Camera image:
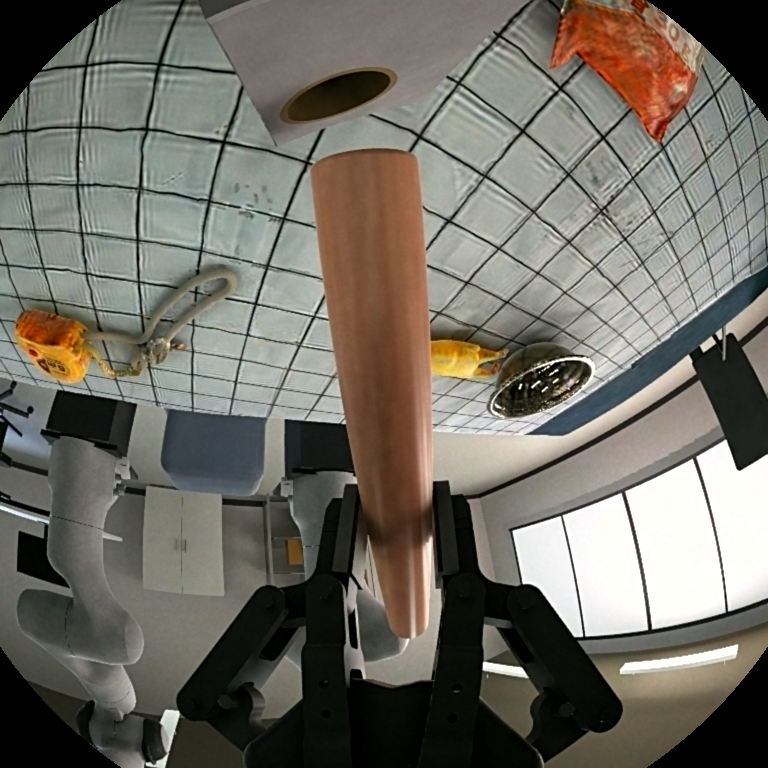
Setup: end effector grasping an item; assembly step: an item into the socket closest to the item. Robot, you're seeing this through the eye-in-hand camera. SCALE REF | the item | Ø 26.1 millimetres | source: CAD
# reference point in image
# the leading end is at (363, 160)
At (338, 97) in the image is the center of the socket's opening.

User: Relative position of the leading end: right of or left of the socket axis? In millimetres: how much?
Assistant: left, 0.5 mm
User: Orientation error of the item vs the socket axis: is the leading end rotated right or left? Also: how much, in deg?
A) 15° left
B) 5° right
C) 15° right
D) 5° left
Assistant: C
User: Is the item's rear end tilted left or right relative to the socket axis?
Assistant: left
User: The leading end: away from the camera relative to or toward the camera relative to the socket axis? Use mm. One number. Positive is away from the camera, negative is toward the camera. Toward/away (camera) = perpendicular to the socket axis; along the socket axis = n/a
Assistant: -3.8
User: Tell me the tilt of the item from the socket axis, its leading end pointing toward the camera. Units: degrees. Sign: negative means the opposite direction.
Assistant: -4
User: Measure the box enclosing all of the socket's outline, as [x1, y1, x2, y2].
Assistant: [287, 70, 390, 121]
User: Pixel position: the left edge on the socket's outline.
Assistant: (288, 118)
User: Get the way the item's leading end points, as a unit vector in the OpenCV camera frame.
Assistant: [-0.09, -0.89, -0.45]
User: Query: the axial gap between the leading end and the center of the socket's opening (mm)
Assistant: 20.2 mm
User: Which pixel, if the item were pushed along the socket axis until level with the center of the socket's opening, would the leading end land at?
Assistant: (334, 93)
